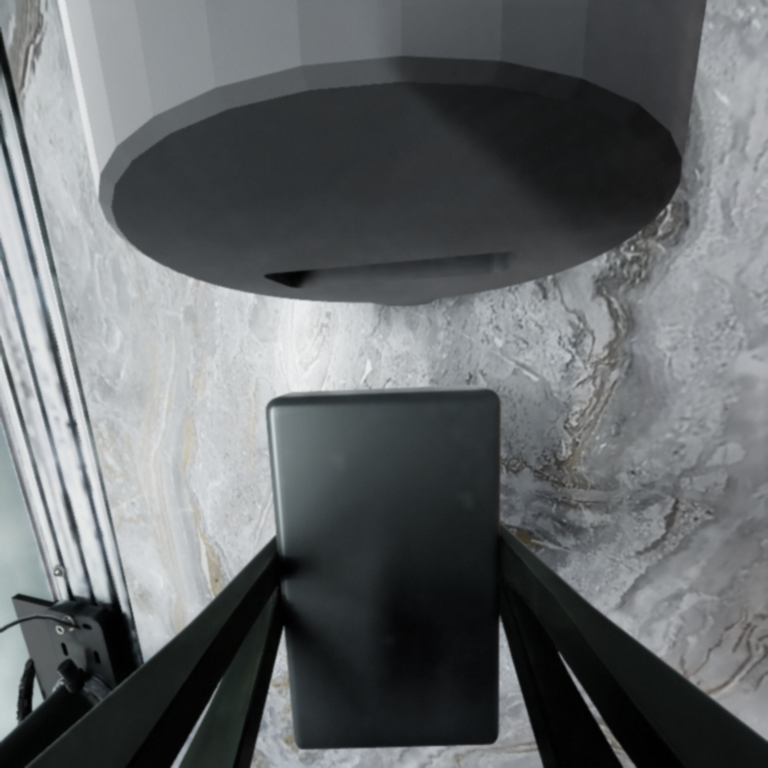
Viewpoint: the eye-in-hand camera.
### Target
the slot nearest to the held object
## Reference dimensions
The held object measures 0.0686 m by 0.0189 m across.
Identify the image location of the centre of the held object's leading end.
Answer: (382,390)
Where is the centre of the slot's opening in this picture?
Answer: (385,273)
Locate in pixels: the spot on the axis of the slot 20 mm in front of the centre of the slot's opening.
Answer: (387,342)
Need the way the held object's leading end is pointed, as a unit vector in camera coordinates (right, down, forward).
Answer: [-0.04, -0.99, -0.10]
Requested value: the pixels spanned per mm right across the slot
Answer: 3.4
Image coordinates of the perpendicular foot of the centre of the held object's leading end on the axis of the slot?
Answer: (389,390)
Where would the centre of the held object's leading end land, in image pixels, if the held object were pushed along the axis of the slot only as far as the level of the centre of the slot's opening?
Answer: (378,273)
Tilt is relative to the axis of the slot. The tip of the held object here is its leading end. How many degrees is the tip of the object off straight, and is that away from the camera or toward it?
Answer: 4.0°, away from the camera
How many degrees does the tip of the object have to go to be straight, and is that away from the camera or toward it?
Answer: 4.0°, toward the camera
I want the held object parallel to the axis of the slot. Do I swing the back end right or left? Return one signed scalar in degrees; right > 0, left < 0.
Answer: -0.4
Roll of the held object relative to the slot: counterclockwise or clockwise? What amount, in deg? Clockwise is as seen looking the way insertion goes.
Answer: clockwise, 10.4°
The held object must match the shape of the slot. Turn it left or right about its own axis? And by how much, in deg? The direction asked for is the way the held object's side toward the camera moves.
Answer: left, 10.4°
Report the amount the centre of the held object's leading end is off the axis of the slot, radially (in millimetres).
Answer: 2.2 mm
